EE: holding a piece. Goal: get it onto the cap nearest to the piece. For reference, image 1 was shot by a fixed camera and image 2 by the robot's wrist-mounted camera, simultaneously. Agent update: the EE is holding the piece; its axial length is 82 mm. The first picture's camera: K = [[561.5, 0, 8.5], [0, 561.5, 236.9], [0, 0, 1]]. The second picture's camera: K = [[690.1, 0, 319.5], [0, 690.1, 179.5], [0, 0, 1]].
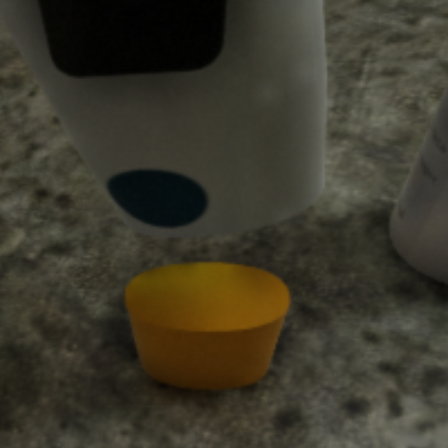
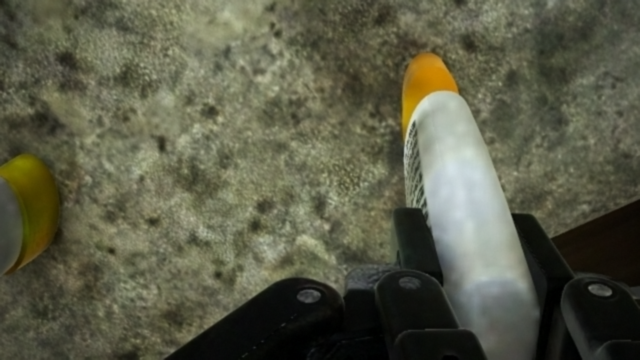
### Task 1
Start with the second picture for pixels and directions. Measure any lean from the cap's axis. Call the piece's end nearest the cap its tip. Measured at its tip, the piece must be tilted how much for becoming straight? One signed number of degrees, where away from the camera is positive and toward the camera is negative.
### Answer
+13°
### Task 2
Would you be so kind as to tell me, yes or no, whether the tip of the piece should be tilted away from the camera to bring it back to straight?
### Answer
Yes
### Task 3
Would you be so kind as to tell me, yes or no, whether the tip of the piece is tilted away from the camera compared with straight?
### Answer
No
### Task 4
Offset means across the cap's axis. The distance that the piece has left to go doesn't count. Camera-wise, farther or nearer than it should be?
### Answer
Nearer
